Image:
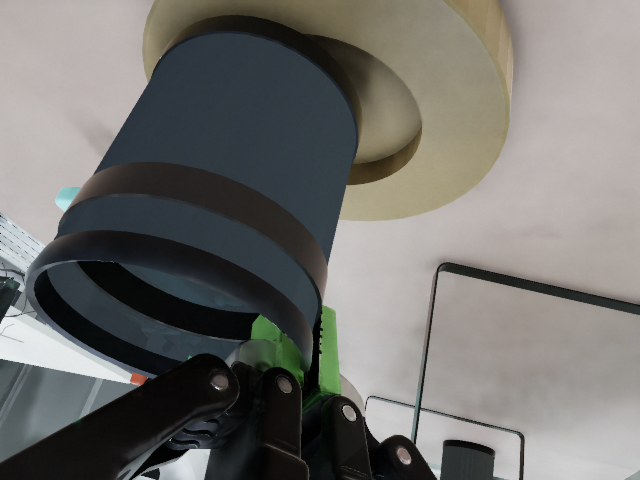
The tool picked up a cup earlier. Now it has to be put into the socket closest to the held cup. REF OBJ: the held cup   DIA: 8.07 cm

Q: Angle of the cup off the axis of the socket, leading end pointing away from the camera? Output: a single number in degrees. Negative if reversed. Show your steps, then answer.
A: If it were straight, the cup would be seen about 50° from end-on
It's seen about 43° from end-on
Its back end leans 50 - 43 = 7° toward the camera, so its leading end points away from the camera
Answer: 7
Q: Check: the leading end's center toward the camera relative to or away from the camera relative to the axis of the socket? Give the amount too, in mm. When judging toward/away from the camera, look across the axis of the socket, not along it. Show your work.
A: Leading end at (260, 111), socket at (318, 122)
Gap along the axis ≈ 7.7 mm
Pushed straight in, it lands at (265, 97)
Its miss has a component of 3.6 px toward the camera
Scale that way ≈ 1.69 px/mm
Offset = 3.6 / 1.69 = 2.1 mm
Answer: toward, 2.1 mm
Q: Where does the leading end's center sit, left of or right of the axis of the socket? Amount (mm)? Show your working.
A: Leading end at (260, 111), socket at (318, 122)
Gap along the axis ≈ 7.7 mm
Pushed straight in, it lands at (265, 97)
Its miss has a component of 57.7 px left
Scale that way ≈ 2.52 px/mm
Offset = 57.7 / 2.52 = 22.9 mm
Answer: left, 22.9 mm
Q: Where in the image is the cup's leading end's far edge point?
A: (241, 176)
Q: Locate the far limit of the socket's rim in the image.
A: (294, 176)
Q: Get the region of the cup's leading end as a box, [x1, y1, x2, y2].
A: [158, 12, 363, 183]
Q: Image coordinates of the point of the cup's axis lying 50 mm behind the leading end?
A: (221, 209)
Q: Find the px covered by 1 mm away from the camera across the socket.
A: 1.7
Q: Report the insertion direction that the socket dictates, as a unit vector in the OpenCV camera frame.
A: [0.23, -0.85, 0.48]
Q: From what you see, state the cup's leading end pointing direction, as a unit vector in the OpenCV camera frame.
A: [0.19, -0.79, 0.58]
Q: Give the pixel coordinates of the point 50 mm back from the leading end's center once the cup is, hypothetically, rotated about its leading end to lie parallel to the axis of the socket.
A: (218, 218)
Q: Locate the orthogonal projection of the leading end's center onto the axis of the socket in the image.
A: (313, 136)
